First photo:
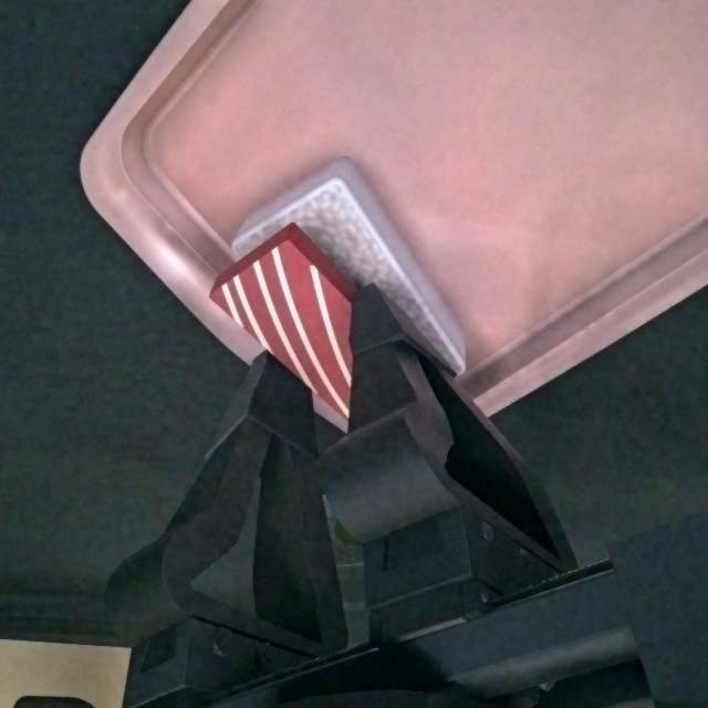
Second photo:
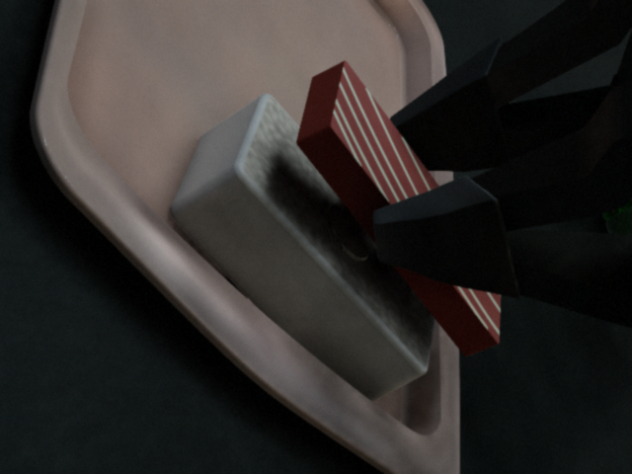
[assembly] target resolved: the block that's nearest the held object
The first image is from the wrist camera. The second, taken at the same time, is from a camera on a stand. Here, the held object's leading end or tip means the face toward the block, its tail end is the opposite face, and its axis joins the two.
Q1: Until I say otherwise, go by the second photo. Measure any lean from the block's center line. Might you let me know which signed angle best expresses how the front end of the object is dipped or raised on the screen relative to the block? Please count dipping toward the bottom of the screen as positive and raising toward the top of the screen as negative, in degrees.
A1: -6°
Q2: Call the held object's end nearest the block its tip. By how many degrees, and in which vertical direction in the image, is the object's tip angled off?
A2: 6° up
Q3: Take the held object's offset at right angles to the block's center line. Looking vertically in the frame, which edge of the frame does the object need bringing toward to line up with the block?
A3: The top edge
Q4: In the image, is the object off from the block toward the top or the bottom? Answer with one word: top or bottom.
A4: bottom
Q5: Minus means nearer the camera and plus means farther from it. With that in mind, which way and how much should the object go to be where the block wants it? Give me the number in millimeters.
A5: +1.2 mm
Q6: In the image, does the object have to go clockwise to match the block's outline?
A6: Yes.
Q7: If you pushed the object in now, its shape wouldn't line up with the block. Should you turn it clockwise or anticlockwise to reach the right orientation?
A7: Turn it clockwise.
